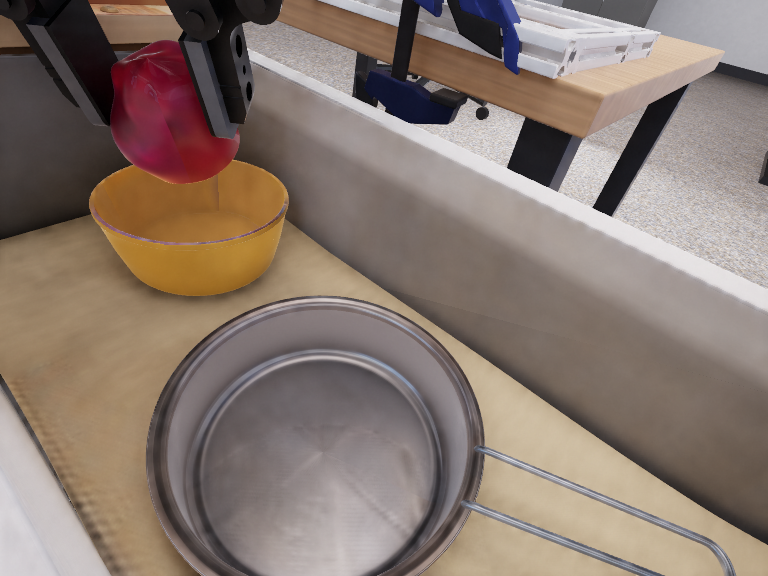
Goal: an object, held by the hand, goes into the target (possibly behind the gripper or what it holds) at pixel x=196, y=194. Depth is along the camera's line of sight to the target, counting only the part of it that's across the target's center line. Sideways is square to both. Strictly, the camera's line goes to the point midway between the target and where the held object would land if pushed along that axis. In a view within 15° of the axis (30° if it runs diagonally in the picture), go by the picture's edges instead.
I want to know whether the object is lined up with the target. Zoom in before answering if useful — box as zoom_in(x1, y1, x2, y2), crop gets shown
zoom_in(0, 10, 390, 400)
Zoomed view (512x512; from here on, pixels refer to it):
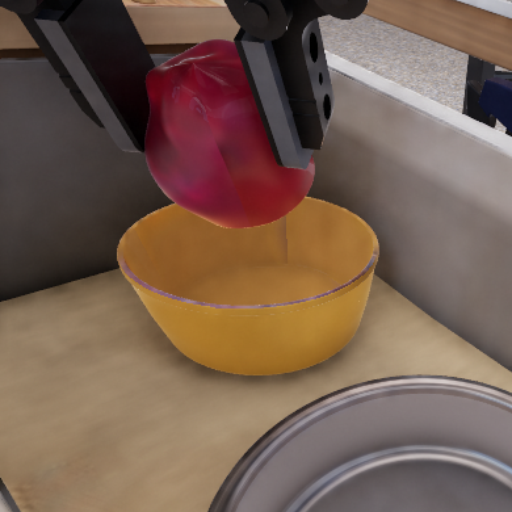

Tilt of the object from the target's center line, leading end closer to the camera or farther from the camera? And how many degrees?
farther, 31°

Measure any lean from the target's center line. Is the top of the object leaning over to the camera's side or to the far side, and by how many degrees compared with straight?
To the camera's side, 31 degrees.

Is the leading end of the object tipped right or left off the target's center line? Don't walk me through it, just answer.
right

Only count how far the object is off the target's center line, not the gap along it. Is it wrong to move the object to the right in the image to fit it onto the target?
No

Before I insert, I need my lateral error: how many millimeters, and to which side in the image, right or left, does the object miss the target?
1 mm, left

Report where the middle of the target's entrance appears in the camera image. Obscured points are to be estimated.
[257, 242]

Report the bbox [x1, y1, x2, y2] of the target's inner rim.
[125, 193, 372, 306]

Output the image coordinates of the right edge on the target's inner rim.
[371, 237]

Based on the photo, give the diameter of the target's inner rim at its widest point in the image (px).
247 px

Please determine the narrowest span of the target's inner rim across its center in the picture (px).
113 px

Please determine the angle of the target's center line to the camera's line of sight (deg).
61°

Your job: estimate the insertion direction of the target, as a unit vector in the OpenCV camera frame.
[-0.16, 0.75, 0.64]

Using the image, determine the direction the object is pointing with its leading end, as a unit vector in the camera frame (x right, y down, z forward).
[-0.19, 0.29, 0.94]

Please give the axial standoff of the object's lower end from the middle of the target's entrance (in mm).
26 mm

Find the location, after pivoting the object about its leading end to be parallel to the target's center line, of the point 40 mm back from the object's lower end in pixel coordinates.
[223, 25]

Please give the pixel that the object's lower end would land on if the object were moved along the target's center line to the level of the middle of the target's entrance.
[254, 243]
